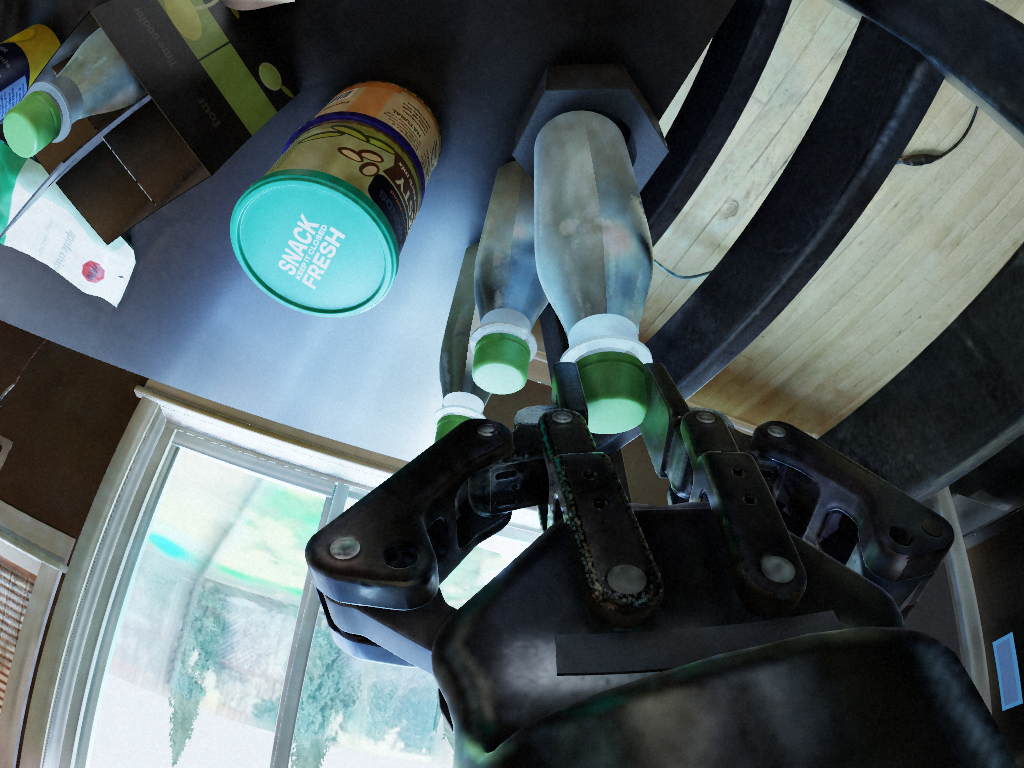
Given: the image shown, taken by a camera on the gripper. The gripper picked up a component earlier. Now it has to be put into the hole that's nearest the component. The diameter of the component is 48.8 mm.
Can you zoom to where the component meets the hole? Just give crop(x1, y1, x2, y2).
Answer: crop(330, 40, 700, 410)
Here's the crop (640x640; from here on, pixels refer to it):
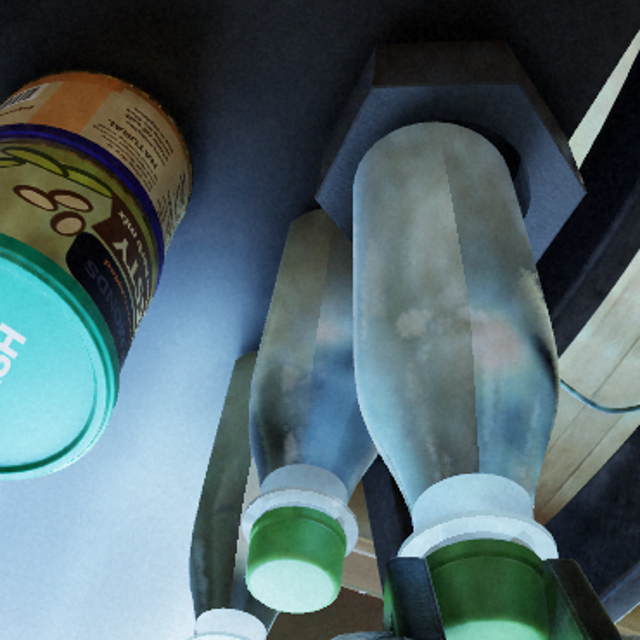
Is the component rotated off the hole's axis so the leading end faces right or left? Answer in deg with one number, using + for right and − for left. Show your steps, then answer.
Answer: Leading end at (432, 191)
50 mm back along its center line: (445, 284)
If it were straight, that would be at (436, 272)
The difference has a component of 9.1 px right
At about 3.77 px/mm, that's 9.1 / 3.77 = 2.4 mm
Its tail end leans asin(2.4 / 50) = 3° that way, so its leading end points left
So: -3
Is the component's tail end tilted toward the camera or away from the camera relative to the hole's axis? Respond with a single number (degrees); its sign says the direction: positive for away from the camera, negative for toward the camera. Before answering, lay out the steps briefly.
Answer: If it were straight, the component would be seen about 26° from end-on
It's seen about 30° from end-on
Its tail end leans 30 - 26 = 4° away from the camera, so its leading end points toward the camera
So: 4
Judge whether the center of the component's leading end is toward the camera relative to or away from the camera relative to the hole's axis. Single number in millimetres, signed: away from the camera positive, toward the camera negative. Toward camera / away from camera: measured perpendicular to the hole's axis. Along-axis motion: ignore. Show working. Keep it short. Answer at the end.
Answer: Leading end at (432, 191), hole at (451, 193)
Gap along the axis ≈ 3.9 mm
Pushed straight in, it lands at (432, 186)
Its miss has a component of 7.6 px toward the camera
Scale that way ≈ 2.8 px/mm
Offset = 7.6 / 2.8 = 2.7 mm
So: -2.7
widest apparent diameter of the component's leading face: 158 px
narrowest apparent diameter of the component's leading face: 132 px
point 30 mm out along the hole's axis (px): (454, 237)
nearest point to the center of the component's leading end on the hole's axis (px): (451, 198)
